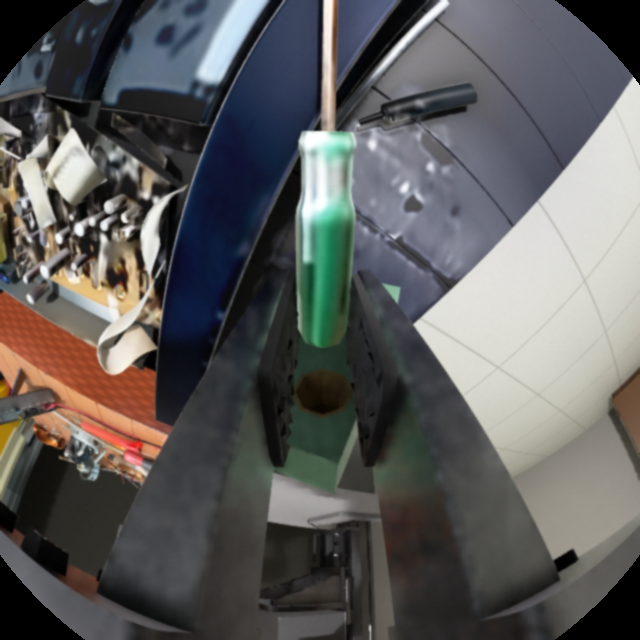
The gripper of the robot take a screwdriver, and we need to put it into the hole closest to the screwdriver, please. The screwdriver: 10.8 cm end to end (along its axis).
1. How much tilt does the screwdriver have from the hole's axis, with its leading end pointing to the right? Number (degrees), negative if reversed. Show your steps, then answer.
Leading end at x=322, y=334
50 mm back along its center line: x=327, y=152
If it were straight, that would be at x=320, y=151
The difference has a component of 6.5 px to the right
At about 4.87 px/mm, that's 6.5 / 4.87 = 1.3 mm
Its tail end leans asin(1.3 / 50) = 1° that way, so its leading end points to the left
Answer: -1
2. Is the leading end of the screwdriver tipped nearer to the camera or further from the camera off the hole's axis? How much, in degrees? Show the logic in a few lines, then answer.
If it were straight, the screwdriver would be seen about 49° from end-on
It's seen about 47° from end-on
Its tail end leans 49 - 47 = 2° nearer to the camera, so its leading end points further from the camera
Answer: 2° further
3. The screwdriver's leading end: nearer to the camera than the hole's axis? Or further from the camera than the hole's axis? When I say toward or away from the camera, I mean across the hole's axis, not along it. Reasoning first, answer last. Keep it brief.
Leading end at x=322, y=334, hole at x=322, y=391
Gap along the axis ≈ 25.4 mm
Pushed straight in, it lands at x=322, y=387
Its miss has a component of 4.2 px further from the camera
Scale that way ≈ 2.21 px/mm
Offset = 4.2 / 2.21 = 1.9 mm
Answer: further
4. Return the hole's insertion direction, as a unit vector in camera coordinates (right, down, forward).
[0.01, 0.78, 0.62]
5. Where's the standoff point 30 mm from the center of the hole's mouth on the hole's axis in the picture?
x=322, y=326
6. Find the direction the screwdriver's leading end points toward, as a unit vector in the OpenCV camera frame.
[-0.02, 0.77, 0.64]
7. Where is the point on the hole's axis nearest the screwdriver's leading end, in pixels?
x=322, y=338
